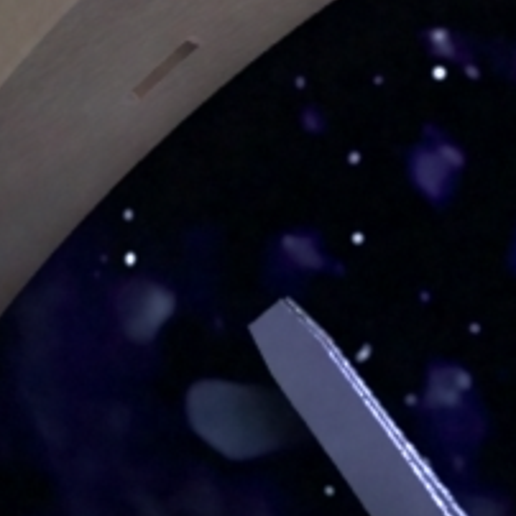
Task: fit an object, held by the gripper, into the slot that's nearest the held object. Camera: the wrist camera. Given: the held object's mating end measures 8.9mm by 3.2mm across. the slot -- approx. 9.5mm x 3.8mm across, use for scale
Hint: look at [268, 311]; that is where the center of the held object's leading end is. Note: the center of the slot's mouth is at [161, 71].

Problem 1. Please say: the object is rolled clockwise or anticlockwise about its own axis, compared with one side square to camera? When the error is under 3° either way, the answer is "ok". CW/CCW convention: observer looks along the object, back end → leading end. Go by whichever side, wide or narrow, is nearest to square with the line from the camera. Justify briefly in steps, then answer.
Across its leading end, its midline runs from [250, 326] to [286, 296]
Square to the camera, that would run from [246, 328] to [290, 296]
So it's rolled about 30° anticlockwise
Answer: Anticlockwise

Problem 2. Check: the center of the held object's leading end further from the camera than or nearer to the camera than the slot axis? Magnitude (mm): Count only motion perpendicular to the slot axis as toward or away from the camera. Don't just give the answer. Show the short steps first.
Leading end at [268, 311], slot at [161, 71]
Gap along the axis ≈ 30.0 mm
Pushed straight in, it lands at [119, 120]
Its miss has a component of 13.3 px further from the camera
Scale that way ≈ 3.18 px/mm
Offset = 13.3 / 3.18 = 4.2 mm
Answer: 4.2 mm further

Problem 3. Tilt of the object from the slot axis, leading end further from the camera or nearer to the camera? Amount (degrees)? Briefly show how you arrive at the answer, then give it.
Leading end at [268, 311]
20 mm back along its center line: [369, 450]
If it were straight, that would be at [371, 445]
The difference has a component of 3.1 px nearer to the camera
At about 1.92 px/mm, that's 3.1 / 1.92 = 1.6 mm
Its back end leans asin(1.6 / 20) = 5° that way, so its leading end points further from the camera
Answer: 5° further
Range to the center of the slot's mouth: 8.1 cm
